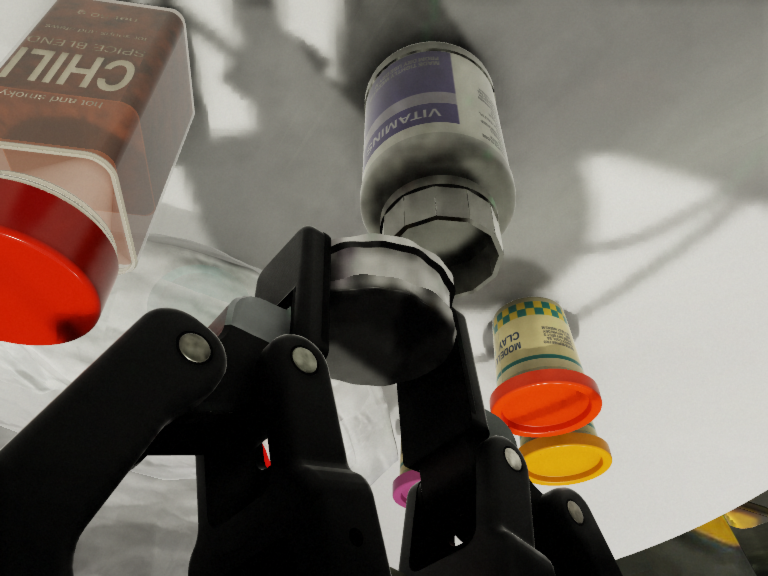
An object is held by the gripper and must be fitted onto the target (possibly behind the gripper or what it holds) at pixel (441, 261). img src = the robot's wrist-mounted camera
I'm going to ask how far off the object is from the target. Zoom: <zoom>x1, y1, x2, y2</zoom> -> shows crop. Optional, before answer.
<zoom>160, 100, 570, 510</zoom>
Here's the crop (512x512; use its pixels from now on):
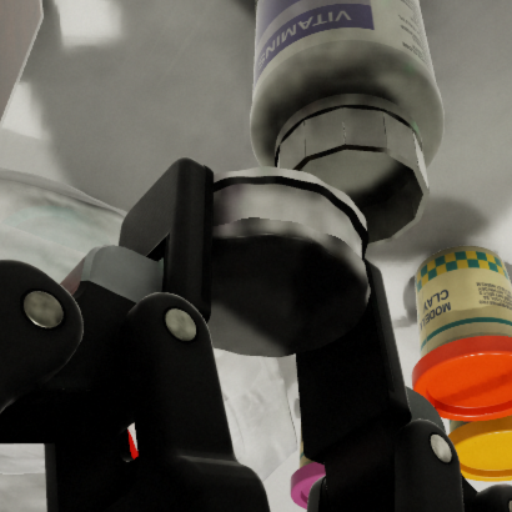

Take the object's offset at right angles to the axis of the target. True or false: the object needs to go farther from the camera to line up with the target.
True

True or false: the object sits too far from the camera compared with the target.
False

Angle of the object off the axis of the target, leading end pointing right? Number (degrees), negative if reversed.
1

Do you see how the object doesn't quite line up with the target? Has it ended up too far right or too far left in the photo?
It's ended up too far left.

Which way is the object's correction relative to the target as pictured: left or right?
Right
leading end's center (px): (265, 240)
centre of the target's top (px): (352, 201)
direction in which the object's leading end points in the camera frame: [0.02, -0.75, 0.66]

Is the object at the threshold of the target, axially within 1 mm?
no
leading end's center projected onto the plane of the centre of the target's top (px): (267, 172)
